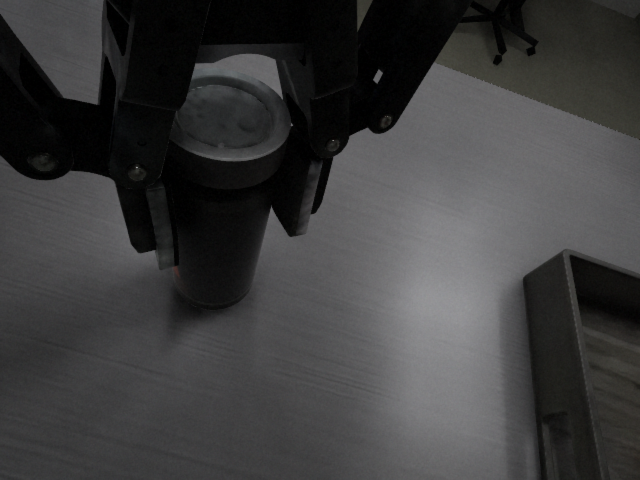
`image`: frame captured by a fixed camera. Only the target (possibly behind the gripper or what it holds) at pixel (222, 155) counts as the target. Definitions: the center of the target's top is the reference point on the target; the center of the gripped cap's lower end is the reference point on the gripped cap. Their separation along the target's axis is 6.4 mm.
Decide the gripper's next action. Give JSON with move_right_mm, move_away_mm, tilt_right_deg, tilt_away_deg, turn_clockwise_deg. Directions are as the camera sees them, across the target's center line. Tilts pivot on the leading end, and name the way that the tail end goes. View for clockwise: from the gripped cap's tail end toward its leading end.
{"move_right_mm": -0.1, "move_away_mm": -0.3, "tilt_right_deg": 0, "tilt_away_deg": -1, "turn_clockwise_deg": 0}
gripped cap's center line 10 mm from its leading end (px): [225, 117]
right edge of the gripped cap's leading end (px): [284, 149]
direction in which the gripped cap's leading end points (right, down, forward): [-0.25, 0.54, 0.80]
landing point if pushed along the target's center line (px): [222, 155]
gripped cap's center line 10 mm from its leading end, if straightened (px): [224, 117]
